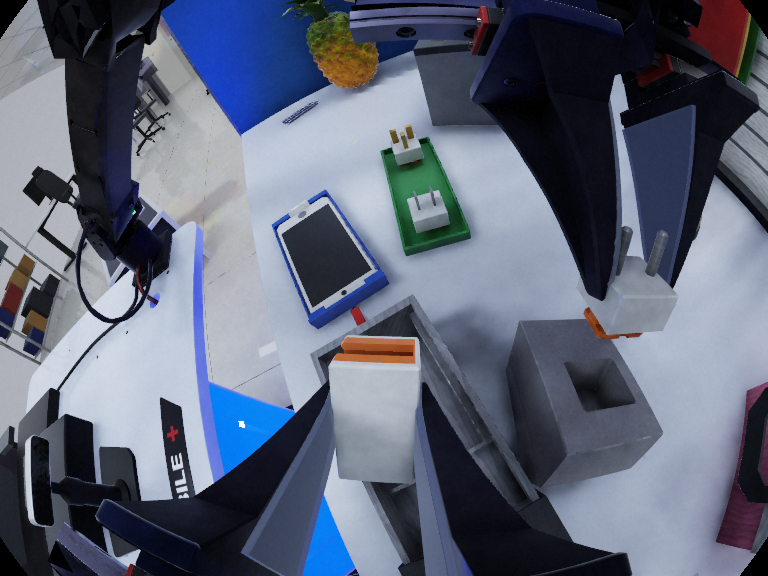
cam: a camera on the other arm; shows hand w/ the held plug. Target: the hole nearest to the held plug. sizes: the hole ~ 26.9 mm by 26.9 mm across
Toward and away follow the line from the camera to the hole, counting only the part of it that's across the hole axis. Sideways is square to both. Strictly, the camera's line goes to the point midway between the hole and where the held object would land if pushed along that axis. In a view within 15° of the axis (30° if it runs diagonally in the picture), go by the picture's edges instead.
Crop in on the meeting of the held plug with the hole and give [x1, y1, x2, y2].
[428, 170, 768, 510]
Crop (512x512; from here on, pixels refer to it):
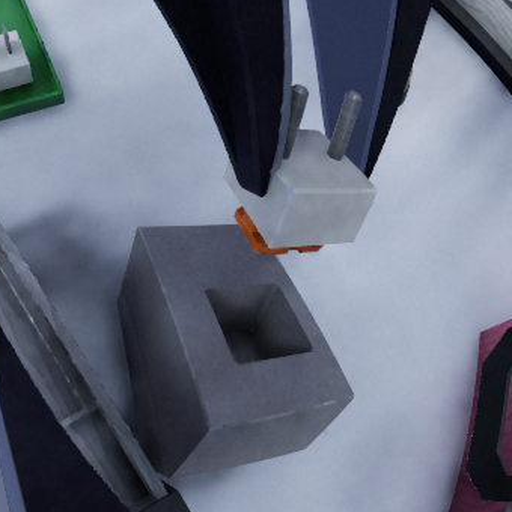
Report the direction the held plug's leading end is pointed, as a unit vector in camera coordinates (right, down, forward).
[0.05, 0.84, 0.55]
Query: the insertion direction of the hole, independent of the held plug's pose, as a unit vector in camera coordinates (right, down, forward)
[0.05, 0.85, 0.53]
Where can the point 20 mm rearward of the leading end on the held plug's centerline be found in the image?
(307, 158)
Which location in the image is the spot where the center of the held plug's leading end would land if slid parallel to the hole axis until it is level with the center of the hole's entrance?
(236, 321)
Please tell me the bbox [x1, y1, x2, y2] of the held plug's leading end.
[229, 211, 326, 258]
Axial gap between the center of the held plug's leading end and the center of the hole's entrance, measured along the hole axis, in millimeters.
30.2 mm
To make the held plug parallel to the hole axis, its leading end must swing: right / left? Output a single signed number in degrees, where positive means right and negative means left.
1
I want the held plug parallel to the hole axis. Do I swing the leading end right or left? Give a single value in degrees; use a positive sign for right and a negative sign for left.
1
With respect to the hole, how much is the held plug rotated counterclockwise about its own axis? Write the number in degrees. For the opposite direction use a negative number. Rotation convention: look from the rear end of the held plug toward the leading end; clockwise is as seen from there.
-1
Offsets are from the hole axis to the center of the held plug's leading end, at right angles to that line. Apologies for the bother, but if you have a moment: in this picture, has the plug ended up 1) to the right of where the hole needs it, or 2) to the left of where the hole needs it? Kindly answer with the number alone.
2
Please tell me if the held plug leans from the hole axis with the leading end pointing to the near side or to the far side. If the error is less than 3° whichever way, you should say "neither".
neither
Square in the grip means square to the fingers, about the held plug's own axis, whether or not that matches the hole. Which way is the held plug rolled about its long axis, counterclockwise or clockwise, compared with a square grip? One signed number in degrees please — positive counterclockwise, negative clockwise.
-2
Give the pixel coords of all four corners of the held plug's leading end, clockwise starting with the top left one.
(229, 212), (296, 211), (326, 253), (255, 258)
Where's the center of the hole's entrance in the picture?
(259, 320)
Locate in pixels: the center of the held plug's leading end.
(278, 232)
